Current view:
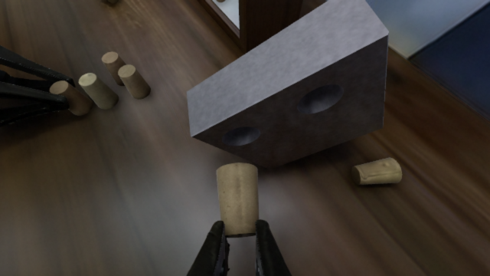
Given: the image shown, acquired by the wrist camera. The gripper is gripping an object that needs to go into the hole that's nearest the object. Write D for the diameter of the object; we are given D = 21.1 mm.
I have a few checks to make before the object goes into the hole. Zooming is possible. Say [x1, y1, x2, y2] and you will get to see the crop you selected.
[140, 80, 330, 270]
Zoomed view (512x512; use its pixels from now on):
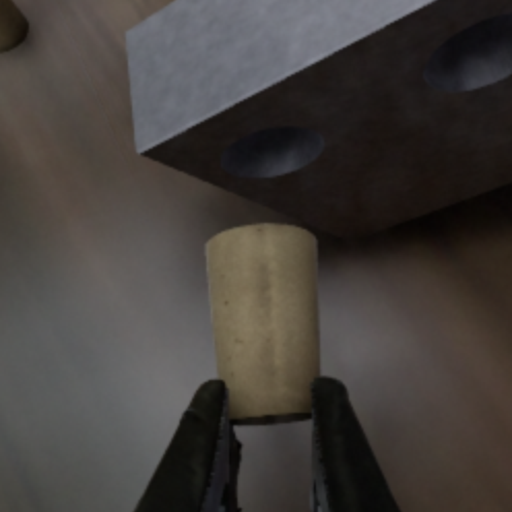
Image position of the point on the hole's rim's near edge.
[268, 128]
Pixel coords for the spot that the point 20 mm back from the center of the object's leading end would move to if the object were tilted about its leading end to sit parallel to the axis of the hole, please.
[281, 353]
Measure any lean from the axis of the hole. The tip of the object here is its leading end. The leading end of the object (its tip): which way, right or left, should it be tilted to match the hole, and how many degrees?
Left, 7°
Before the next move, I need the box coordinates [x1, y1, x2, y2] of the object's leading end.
[205, 222, 316, 264]
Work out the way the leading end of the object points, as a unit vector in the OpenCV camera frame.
[-0.08, -0.86, 0.50]
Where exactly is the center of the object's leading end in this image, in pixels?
[261, 245]
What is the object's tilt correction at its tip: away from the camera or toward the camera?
The tip needs 4° toward the camera.
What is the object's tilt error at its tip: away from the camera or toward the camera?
The tip is off by 4° away from the camera.
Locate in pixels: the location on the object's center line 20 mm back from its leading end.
[267, 354]
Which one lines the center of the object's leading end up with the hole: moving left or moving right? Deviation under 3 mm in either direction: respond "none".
right
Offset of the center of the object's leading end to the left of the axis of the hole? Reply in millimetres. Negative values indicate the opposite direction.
+5.8
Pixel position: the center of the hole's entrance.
[272, 154]
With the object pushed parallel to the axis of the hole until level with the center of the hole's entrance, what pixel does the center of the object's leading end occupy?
[244, 155]
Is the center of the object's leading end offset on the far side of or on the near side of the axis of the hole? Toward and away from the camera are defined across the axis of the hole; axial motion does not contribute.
near side
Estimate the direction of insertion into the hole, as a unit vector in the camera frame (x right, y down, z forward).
[-0.19, -0.88, 0.44]
